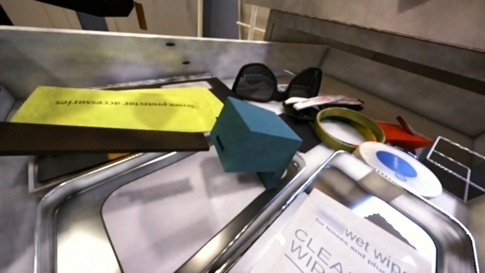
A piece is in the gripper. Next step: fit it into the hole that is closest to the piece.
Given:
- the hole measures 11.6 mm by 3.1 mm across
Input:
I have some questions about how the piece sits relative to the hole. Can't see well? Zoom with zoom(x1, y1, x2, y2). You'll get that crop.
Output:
zoom(80, 20, 250, 190)
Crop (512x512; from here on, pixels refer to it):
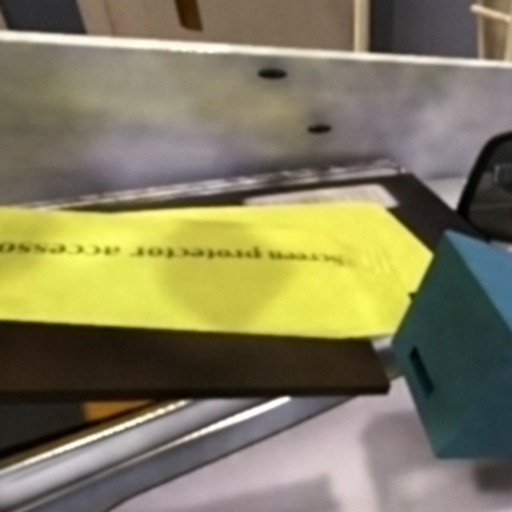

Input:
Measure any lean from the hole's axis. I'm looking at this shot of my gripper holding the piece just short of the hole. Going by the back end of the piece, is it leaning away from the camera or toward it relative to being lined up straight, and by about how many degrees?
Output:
Away from the camera, 2°

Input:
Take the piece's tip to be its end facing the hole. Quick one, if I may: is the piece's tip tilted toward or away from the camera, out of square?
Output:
Toward
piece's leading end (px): x=380, y=366
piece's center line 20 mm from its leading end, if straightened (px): x=239, y=350
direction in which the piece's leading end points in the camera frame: [0.81, 0.03, 0.58]
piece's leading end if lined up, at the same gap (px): x=370, y=366

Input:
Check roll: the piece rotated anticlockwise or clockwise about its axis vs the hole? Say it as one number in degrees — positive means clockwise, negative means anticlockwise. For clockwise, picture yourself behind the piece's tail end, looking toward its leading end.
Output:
2

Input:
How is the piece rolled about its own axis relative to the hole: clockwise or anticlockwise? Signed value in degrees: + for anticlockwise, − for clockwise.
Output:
-2
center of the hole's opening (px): x=420, y=372

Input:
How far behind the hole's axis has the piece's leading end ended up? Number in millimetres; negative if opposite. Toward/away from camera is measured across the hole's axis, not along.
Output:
-3.8
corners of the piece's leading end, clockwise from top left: x=374, y=339, x=391, y=385, x=387, y=395, x=370, y=349
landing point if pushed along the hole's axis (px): x=431, y=372
